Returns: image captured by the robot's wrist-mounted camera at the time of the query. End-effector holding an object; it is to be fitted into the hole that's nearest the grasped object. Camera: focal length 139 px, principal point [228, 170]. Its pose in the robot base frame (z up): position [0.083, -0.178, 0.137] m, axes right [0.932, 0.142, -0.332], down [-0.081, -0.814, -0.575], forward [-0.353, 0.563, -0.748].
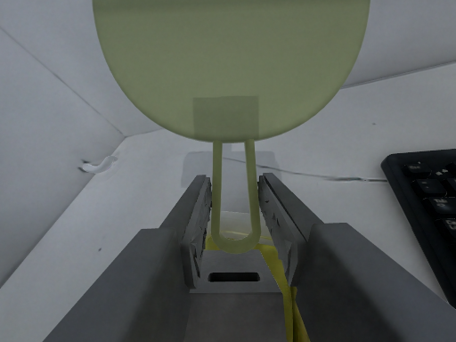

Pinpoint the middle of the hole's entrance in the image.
[233, 276]

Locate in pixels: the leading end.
[236, 250]

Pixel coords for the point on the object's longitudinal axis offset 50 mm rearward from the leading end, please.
[233, 147]

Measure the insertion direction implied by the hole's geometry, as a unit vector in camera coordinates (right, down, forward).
[0.02, 0.98, -0.17]

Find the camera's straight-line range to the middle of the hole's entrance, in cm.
8.3 cm

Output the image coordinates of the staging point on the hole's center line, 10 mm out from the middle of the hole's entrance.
[233, 253]

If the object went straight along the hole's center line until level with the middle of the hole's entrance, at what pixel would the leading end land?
[237, 277]

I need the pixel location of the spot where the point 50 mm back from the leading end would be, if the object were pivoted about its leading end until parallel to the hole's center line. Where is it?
[233, 152]

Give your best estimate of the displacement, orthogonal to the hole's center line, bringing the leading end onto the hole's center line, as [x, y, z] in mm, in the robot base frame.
[-1.7, 0.0, -0.1]

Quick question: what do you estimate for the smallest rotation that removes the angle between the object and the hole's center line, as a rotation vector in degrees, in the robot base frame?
[-13, -2, 4]

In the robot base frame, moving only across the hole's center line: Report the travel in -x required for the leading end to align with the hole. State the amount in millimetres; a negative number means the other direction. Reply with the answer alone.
1.7

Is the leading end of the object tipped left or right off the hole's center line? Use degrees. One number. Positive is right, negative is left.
0

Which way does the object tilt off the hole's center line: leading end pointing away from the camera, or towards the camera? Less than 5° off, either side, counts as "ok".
Away

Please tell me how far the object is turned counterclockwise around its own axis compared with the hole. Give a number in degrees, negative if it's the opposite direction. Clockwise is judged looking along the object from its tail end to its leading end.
0
